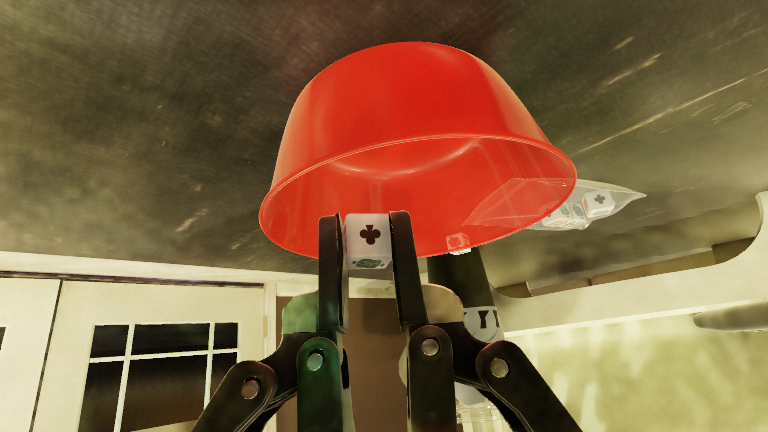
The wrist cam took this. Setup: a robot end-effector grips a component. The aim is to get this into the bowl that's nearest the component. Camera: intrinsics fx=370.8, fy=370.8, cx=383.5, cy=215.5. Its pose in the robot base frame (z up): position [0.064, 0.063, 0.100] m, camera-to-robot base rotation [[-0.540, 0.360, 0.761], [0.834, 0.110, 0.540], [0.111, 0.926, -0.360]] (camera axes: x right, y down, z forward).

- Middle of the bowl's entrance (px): (415, 220)
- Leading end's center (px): (365, 221)
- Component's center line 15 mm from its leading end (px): (368, 261)
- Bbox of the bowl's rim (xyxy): [263, 136, 572, 260]
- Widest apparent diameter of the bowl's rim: 311 px
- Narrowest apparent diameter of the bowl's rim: 115 px
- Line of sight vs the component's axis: 68.0 deg
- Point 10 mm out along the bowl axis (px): (418, 244)
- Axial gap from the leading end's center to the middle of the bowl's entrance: 2 mm
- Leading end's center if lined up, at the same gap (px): (416, 225)
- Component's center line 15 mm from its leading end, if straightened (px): (369, 261)
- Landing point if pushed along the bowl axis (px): (365, 215)

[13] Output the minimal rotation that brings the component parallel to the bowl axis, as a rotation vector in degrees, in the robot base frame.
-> [-2, 0, 0]

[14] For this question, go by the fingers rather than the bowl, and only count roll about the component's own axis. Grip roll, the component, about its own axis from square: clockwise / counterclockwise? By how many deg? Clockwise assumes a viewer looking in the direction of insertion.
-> Clockwise, 10.7 deg

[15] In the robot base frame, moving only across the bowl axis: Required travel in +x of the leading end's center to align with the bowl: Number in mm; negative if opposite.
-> -2

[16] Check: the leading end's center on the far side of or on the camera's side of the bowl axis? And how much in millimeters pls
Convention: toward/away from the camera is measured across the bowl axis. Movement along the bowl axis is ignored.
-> Camera's side, 12 mm

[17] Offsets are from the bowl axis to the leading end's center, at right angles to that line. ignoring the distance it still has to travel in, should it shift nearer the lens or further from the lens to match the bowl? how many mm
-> further from the lens, 12 mm

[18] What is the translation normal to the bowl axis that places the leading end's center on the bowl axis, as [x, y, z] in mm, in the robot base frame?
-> [-1.6, 22.2, 0.0]

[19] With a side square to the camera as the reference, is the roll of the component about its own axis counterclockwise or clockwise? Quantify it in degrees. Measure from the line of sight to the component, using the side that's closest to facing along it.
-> Clockwise, 8.7 deg

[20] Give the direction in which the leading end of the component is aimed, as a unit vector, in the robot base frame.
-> [0.00, 0.04, -1.00]
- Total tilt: 2.4 deg
